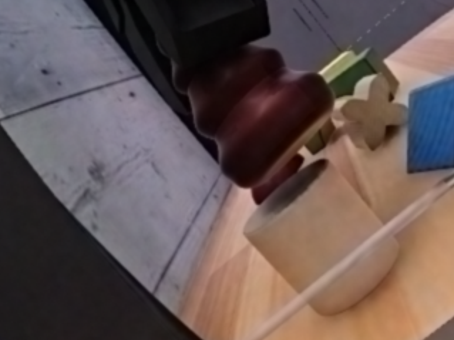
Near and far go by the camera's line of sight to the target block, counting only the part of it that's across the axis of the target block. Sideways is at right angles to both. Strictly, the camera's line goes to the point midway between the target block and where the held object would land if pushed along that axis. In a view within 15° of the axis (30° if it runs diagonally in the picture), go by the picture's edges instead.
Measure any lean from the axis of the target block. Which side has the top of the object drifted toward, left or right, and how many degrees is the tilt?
Left, 5°
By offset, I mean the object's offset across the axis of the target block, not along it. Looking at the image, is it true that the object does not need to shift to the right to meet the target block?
Yes
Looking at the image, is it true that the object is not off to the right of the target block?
No
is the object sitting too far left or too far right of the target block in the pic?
too far right
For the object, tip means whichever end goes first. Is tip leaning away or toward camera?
toward
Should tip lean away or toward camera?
away
